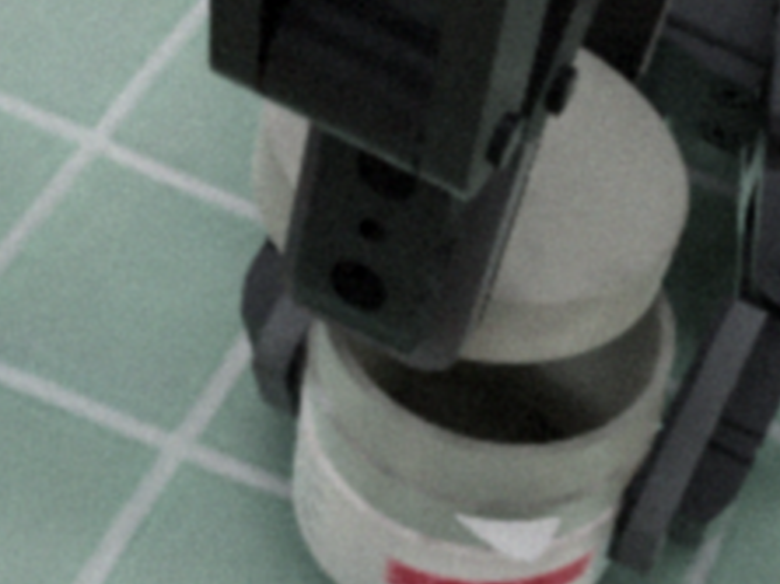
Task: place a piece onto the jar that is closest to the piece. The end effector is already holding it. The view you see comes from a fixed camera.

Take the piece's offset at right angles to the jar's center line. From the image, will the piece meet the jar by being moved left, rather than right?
No

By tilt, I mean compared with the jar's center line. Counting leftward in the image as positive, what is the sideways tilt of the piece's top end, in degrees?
-4°

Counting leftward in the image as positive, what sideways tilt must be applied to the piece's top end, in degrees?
4°

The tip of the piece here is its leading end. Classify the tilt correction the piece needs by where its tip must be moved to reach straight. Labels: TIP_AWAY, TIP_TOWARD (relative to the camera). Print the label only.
TIP_AWAY

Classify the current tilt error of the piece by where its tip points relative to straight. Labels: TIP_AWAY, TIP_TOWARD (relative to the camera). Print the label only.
TIP_TOWARD

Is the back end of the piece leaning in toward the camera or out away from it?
away

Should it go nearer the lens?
Yes

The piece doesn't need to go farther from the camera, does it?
No, it doesn't.
